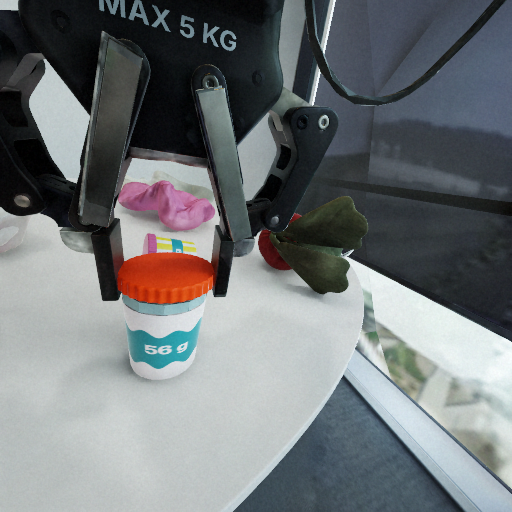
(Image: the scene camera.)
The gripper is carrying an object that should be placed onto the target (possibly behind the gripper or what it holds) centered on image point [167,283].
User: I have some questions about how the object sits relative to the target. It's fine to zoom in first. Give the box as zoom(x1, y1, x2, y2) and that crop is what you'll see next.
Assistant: zoom(120, 230, 270, 380)
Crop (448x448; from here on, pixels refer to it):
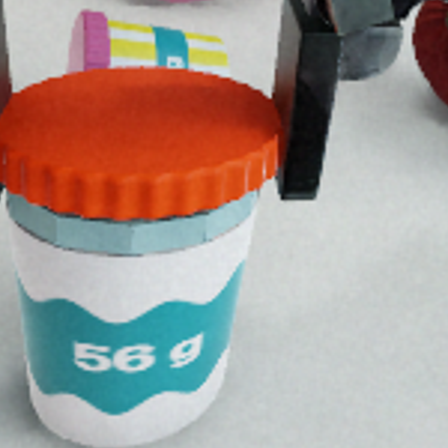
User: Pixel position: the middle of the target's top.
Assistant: [141, 158]
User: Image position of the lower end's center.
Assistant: [146, 149]
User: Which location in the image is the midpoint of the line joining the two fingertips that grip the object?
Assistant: [144, 188]
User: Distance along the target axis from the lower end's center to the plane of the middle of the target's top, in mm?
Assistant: 2 mm
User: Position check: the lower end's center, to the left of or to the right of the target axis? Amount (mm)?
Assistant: right, 1 mm
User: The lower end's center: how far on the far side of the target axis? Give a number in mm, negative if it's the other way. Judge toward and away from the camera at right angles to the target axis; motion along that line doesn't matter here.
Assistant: 1
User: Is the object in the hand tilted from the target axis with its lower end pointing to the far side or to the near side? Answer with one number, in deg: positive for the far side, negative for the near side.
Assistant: -0.6
